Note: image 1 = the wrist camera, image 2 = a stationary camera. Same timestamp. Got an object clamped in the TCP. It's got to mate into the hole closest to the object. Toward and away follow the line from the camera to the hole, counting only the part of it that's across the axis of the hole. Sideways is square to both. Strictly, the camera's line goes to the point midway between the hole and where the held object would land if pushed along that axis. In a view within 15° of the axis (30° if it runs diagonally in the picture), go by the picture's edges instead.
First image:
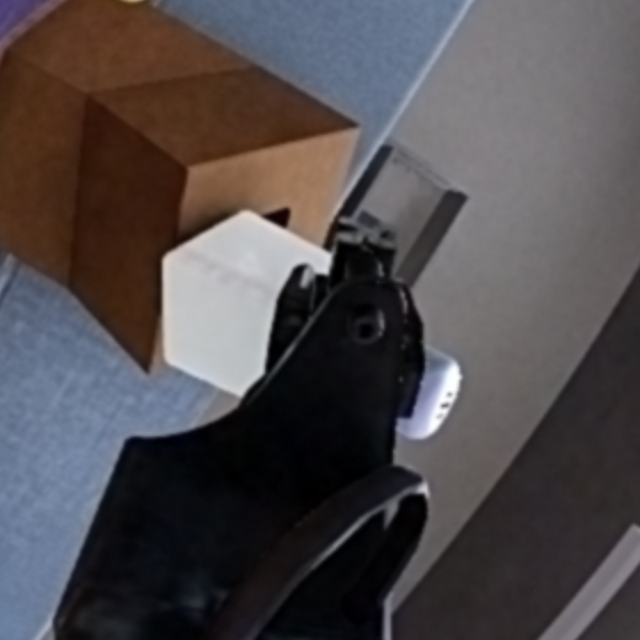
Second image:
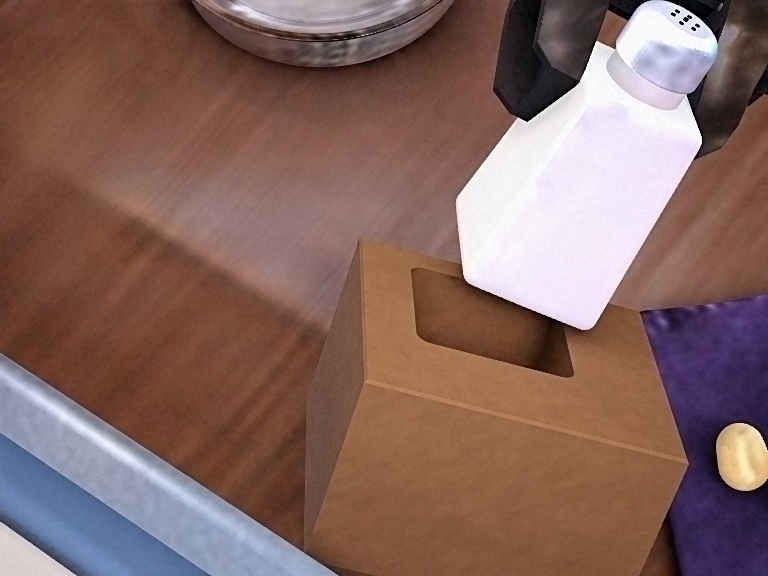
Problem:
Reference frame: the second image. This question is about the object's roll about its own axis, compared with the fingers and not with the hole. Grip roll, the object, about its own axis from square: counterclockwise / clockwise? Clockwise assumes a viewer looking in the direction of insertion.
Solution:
Counterclockwise

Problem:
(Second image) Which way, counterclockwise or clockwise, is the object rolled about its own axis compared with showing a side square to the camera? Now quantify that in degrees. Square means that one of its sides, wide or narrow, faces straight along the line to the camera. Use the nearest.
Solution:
23° counterclockwise

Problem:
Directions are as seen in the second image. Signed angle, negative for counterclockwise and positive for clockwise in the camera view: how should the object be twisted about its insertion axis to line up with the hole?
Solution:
4°

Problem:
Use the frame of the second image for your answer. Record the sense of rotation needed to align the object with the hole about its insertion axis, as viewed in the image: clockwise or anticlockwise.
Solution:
clockwise

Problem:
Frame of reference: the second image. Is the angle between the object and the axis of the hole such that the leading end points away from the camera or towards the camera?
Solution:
Away

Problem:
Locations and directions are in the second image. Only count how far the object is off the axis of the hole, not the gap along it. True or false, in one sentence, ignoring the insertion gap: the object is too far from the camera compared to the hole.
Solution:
True, it is too far from the camera.

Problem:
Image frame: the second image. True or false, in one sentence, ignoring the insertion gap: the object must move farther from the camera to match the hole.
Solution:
False, it must not move farther from the camera.

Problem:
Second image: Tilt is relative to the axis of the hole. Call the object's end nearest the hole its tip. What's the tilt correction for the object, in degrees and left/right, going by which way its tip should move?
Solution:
12° right

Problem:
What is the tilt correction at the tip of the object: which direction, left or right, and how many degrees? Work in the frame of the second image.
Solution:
Right, 12°
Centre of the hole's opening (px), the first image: (235, 271)
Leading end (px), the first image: (202, 283)
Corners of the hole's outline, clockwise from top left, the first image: (198, 235), (293, 205), (265, 300), (176, 337)
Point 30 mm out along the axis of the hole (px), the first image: (303, 330)
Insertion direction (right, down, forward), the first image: [-0.61, -0.57, 0.54]
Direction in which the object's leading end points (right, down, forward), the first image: [-0.74, -0.38, 0.56]
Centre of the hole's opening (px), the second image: (490, 320)
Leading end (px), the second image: (519, 268)
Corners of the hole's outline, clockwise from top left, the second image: (410, 264), (557, 303), (576, 380), (417, 339)
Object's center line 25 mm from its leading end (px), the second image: (571, 191)
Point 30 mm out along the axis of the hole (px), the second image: (532, 209)
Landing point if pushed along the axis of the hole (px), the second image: (511, 290)
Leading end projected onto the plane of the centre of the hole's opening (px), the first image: (189, 271)

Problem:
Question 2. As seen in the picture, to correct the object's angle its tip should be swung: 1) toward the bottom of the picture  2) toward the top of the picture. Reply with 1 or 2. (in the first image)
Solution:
2

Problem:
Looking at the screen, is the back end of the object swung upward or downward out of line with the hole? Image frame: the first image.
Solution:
upward
